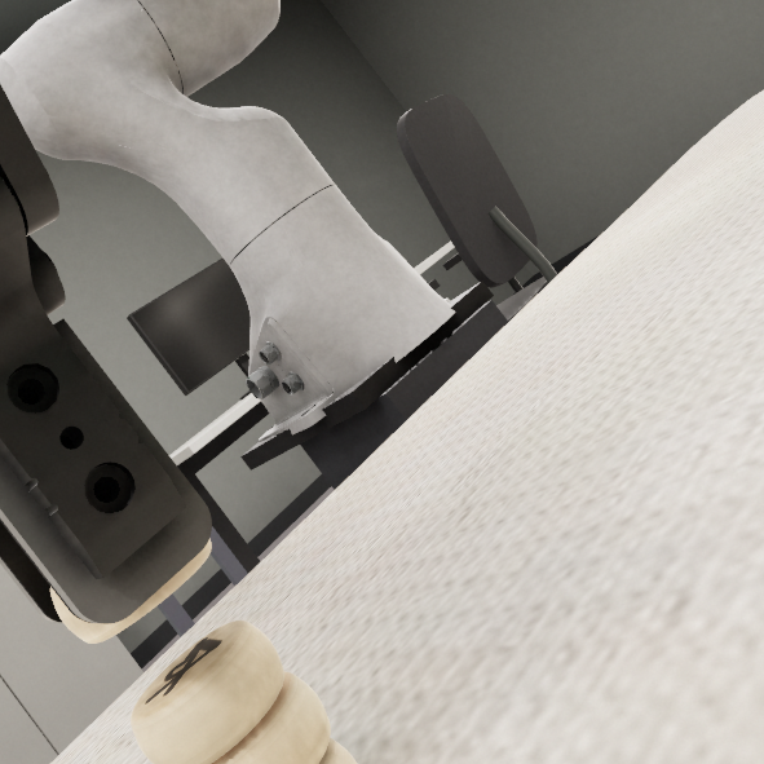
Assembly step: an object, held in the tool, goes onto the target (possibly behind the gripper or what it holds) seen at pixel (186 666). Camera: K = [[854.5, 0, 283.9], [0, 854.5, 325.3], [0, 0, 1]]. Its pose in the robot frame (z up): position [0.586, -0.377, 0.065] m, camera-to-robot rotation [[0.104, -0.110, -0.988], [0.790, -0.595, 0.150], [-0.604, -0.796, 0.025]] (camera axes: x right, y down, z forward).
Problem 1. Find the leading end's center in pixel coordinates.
(153, 596)

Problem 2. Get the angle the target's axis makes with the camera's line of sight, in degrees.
78

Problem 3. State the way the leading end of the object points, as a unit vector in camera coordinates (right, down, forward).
[0.59, 0.81, -0.02]

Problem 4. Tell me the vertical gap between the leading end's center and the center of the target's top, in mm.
12.6

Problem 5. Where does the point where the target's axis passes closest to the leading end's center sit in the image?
(139, 602)

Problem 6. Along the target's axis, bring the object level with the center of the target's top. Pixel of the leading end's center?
(202, 662)

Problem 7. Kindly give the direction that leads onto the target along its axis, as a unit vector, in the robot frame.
[0.00, 0.00, -1.00]

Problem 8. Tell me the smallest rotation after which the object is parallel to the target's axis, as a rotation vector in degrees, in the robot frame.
[1, 0, 0]

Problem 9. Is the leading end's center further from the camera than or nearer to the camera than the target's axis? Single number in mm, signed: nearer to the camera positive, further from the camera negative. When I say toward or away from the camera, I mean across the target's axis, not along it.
+5.5

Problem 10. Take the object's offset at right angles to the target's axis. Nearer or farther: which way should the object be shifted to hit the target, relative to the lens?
Farther

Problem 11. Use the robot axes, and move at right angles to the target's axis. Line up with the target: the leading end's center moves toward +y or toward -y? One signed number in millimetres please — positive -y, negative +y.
+3.1

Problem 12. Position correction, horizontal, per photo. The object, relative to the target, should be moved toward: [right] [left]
Left

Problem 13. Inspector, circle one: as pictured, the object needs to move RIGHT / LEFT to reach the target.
Left

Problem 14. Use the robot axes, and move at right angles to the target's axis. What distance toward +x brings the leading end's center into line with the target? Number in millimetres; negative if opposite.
-5.1
